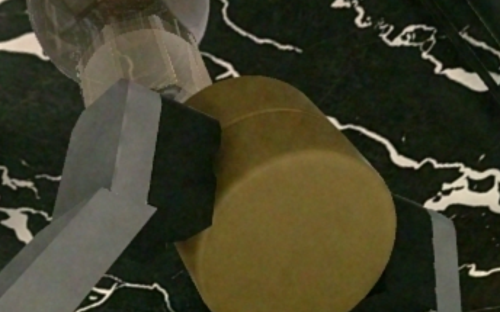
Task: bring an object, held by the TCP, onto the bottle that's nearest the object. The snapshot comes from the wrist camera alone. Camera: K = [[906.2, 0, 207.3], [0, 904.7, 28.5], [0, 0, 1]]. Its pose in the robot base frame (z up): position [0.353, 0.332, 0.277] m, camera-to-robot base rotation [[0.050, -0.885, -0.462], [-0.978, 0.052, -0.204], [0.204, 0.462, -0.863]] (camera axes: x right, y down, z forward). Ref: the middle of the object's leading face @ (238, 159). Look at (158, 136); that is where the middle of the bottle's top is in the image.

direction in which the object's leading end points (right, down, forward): [-0.28, -0.33, 0.90]
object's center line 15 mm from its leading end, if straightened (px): (263, 220)
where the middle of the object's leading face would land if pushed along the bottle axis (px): (220, 113)
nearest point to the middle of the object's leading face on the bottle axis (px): (172, 184)

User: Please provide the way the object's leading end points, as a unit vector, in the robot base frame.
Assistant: [-0.14, 0.08, -0.99]

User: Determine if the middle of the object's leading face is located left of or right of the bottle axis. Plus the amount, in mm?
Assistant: 11.3 mm right

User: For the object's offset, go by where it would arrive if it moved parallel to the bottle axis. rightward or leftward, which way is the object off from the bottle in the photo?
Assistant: rightward

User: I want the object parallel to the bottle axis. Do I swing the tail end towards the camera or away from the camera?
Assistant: away

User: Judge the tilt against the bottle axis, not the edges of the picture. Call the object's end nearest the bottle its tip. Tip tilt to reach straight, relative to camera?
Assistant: 7° toward the camera.

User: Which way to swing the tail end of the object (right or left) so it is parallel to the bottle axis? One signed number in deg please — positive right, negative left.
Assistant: -7

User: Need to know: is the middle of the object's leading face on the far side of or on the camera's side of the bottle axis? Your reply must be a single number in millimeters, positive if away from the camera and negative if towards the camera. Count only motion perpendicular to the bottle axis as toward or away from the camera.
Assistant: -0.3

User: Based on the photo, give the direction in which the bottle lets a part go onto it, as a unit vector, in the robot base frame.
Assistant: [0.00, 0.00, -1.00]

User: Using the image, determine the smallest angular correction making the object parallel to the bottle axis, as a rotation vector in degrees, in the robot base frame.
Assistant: [-4, -8, 0]
